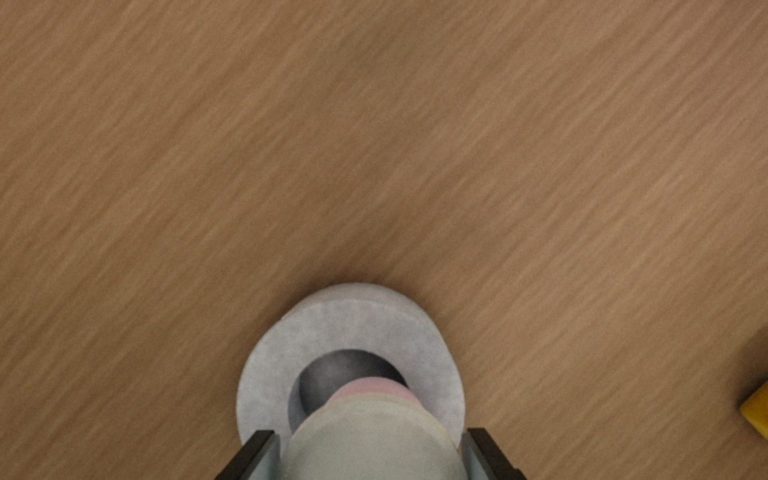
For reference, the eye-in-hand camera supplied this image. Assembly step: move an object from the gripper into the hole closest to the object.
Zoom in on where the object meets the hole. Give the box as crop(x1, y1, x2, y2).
crop(240, 170, 550, 480)
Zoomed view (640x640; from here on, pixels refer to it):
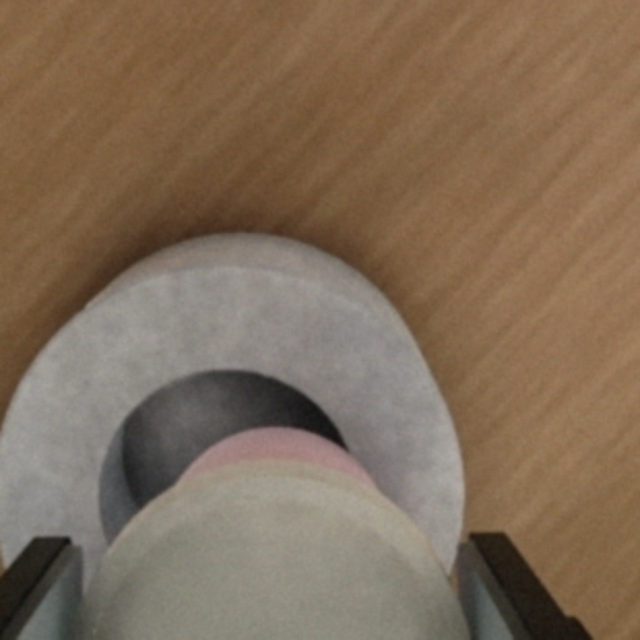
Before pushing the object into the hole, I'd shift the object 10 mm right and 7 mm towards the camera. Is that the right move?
No. That move goes the wrong way. Tilt the object's rear end 6° away from the camera, pivoting on its leading end. Shift the object 10 mm left and 7 mm towards the camera. Then guide it straight in.
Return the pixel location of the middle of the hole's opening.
(227, 497)
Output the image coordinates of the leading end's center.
(275, 544)
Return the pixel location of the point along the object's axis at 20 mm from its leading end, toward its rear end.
(273, 590)
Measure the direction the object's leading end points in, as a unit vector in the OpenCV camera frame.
[-0.01, 0.06, 1.00]
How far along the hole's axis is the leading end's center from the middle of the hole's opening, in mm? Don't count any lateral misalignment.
2 mm
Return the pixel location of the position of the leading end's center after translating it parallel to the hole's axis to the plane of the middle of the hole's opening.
(275, 538)
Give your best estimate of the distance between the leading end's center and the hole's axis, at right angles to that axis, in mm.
12
